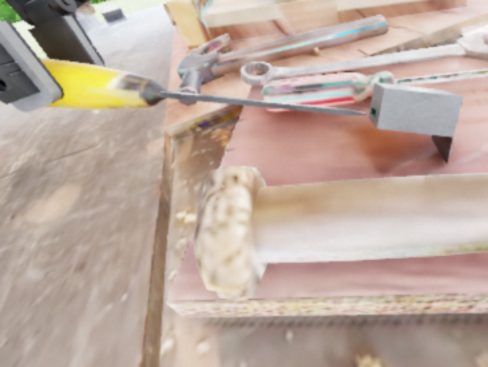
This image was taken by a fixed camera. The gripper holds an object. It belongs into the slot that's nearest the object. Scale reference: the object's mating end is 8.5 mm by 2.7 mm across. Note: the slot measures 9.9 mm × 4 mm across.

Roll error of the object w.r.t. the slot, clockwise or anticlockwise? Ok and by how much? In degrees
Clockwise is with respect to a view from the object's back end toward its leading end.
Can't tell exactly from this view: probably between 17° clockwise and 22° anticlockwise. I'd look again from closer, or from another side.
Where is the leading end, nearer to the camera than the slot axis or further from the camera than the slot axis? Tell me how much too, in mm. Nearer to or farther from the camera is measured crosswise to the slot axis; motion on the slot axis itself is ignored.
Hard to tell from this view: somewhere between 4.0 mm nearer and 8.0 mm further. I'd look again from closer, or from another side.
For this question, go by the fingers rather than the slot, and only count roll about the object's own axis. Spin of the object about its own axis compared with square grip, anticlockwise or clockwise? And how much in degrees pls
Can't tell exactly from this view: probably between 15° clockwise and 25° anticlockwise. I'd look again from closer, or from another side.
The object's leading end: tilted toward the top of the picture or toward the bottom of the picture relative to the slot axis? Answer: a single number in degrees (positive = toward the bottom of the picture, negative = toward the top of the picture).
-1
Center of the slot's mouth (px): [373, 112]
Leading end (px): [364, 113]
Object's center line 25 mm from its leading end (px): [318, 109]
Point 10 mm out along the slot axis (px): [354, 110]
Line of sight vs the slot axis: 75°
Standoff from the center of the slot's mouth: 4.3 mm
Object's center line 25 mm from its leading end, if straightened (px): [318, 108]
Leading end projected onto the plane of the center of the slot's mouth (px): [372, 114]
